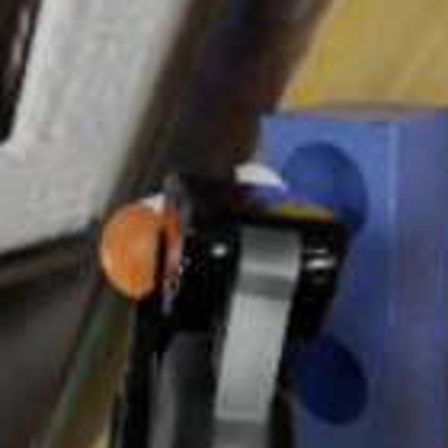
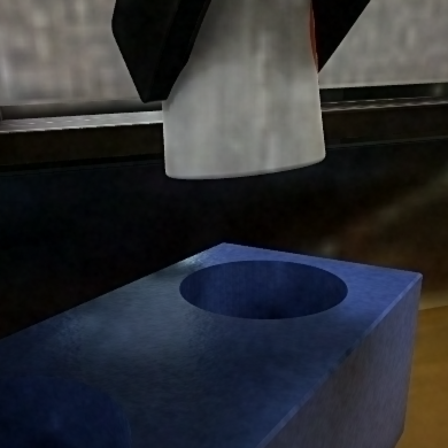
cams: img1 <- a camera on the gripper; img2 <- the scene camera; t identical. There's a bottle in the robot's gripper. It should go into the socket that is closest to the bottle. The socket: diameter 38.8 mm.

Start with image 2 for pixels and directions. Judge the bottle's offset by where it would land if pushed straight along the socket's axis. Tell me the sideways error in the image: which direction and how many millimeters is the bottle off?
Left, 4.0 mm
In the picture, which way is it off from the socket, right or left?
left
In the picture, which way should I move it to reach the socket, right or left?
right
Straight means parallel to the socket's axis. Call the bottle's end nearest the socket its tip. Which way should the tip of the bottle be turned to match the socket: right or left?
Left
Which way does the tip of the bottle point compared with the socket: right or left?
Right
